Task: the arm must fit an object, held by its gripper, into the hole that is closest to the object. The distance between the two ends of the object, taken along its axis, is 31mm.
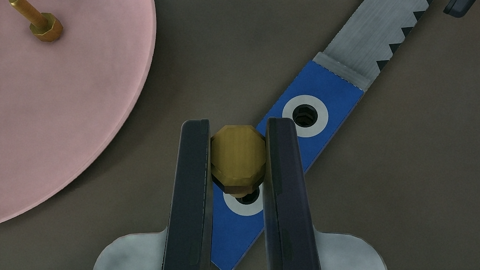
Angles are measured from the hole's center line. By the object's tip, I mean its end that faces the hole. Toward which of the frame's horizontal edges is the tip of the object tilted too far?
Toward the bottom edge
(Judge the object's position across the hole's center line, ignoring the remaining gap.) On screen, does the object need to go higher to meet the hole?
Yes
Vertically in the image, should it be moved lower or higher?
Higher
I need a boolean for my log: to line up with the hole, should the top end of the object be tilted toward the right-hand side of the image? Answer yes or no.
no
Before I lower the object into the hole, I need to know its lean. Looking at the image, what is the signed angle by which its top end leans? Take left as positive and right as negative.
-7°
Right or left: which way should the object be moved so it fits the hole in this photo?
left
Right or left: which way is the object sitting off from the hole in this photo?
right
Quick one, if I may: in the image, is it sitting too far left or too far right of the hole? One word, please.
right
